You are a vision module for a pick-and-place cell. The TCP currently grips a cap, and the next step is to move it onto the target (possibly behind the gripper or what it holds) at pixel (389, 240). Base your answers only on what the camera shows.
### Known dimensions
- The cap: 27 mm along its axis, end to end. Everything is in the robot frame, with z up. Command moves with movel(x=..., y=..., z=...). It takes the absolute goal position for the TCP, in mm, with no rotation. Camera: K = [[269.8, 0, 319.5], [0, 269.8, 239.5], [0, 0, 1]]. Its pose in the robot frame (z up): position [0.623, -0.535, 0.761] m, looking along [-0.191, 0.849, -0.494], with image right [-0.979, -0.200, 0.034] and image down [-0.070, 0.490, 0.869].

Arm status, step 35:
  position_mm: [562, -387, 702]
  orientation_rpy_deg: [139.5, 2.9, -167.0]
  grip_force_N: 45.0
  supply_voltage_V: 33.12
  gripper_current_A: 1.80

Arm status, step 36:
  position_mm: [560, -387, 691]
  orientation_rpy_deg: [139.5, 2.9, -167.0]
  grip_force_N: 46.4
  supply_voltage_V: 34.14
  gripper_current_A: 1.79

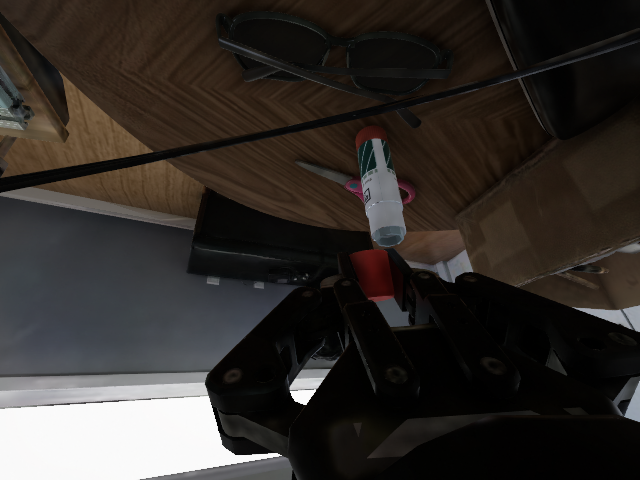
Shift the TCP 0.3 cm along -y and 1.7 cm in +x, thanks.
movel(x=577, y=-390, z=691)
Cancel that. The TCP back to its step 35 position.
movel(x=562, y=-387, z=702)
